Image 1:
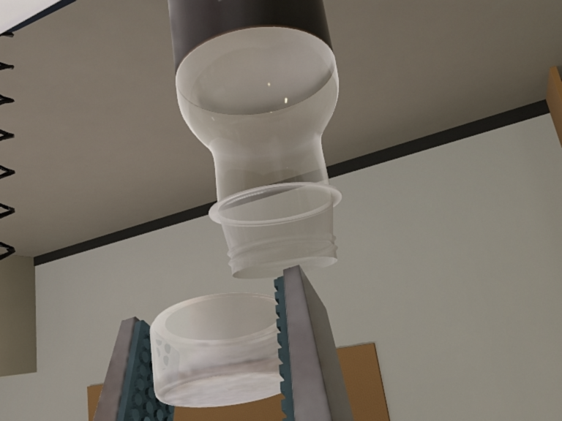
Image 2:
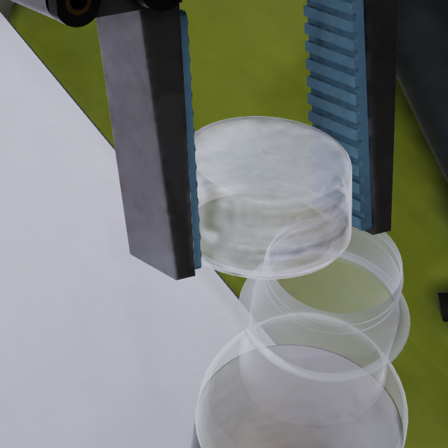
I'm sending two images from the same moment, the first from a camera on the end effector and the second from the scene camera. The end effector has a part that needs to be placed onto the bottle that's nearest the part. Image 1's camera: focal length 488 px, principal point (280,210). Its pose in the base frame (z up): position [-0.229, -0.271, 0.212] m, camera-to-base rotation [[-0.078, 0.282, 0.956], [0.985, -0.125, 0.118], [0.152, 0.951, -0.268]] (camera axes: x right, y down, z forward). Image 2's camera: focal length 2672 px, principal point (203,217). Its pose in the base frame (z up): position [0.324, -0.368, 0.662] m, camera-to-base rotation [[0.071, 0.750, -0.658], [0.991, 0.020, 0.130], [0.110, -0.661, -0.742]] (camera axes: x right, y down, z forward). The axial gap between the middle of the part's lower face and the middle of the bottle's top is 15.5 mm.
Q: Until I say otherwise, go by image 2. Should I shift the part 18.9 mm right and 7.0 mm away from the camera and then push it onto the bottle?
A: Not yet. Tilt the part's rear end 6° right and 16° toward the camera, pivoting on its leading end. Then make that move, and push it straight on.

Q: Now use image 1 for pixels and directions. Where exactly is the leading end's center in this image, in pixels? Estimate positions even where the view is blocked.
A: (224,320)

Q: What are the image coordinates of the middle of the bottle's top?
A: (283,258)

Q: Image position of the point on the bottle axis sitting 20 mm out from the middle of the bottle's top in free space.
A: (294,325)

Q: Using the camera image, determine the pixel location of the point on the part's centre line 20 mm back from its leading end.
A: (229,390)

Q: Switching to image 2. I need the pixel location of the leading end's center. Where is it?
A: (259,231)

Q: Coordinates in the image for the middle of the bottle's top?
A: (334,269)

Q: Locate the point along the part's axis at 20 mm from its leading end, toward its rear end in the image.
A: (265,157)

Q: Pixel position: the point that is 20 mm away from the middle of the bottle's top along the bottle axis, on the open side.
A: (346,213)

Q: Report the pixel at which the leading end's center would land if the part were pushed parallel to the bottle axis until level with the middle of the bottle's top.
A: (251,274)

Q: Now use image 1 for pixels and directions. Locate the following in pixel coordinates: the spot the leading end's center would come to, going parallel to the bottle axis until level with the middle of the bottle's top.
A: (217,268)
